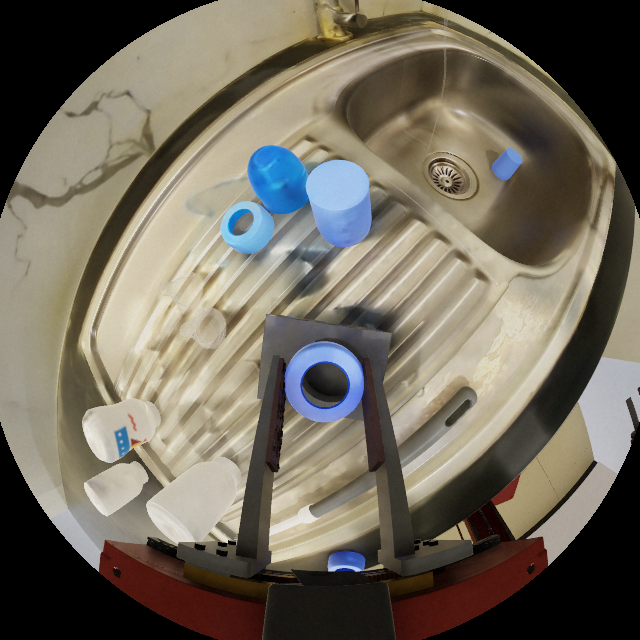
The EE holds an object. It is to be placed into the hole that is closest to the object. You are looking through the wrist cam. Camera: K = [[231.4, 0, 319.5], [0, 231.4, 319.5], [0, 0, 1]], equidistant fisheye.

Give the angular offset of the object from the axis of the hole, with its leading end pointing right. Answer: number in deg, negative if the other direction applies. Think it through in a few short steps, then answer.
Leading end at (323, 378)
20 mm back along its center line: (325, 385)
If it were straight, that would be at (317, 388)
The difference has a component of 7.1 px right
At about 1.98 px/mm, that's 7.1 / 1.98 = 3.6 mm
Its rear end leans asin(3.6 / 20) = 10° that way, so its leading end points left
Answer: -10
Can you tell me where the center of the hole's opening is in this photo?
(330, 371)
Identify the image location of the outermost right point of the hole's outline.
(364, 371)
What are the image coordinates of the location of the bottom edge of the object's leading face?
(323, 414)
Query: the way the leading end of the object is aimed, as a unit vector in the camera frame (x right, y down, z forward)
[-0.01, 0.09, 1.00]
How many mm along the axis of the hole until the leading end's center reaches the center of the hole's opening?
Can't tell exactly when looking along the axis: roughly 17 to 34 mm. A look from the side would help.
